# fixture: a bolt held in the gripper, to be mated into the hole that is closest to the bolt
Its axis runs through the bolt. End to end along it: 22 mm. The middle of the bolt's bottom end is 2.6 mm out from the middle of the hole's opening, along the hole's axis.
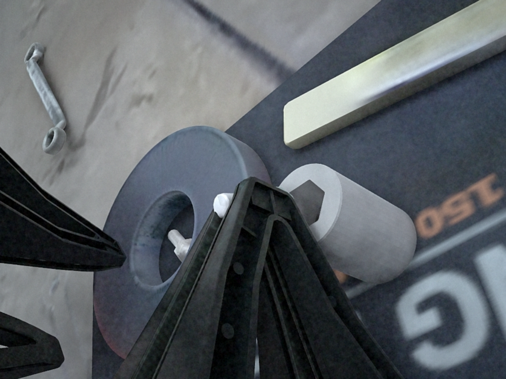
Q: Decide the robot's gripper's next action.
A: Swing the bolt's rear end 17.6 deg up in the image and 6.0 deg farther from the camera, pivoting on its leading end. Move the bolt 2.1 mm up in the image and 3.8 mm closer to the camera. Then guide it straight in.

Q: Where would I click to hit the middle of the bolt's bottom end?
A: [283, 205]

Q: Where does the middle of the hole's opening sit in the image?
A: [302, 206]

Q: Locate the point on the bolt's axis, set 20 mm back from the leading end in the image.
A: [225, 206]

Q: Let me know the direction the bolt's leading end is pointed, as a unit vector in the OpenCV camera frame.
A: [0.73, 0.01, 0.68]

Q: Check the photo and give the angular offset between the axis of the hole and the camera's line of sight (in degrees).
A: 45.1 deg

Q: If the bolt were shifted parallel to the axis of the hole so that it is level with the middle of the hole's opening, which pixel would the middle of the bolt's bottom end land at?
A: [290, 208]
